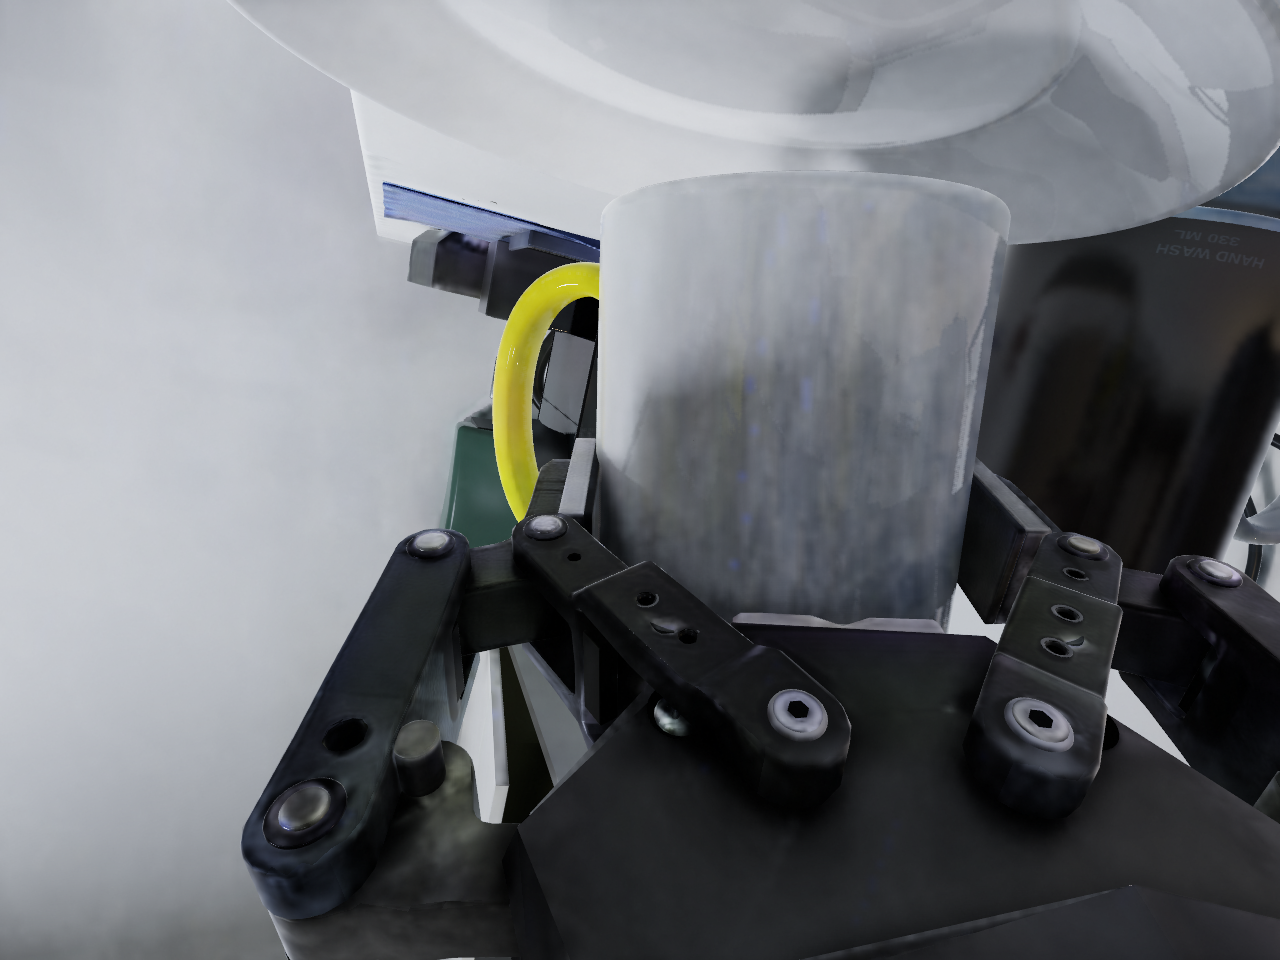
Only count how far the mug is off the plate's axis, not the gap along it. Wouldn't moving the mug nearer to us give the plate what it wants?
No

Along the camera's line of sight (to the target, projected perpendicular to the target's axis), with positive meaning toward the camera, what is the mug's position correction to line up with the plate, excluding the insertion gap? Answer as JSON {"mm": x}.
{"mm": -3.7}

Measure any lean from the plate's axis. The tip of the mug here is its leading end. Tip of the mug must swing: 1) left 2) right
2

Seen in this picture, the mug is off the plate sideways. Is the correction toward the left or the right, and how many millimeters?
Toward the left, 23.2 mm

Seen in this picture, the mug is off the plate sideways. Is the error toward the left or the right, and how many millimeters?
Toward the right, 23.2 mm
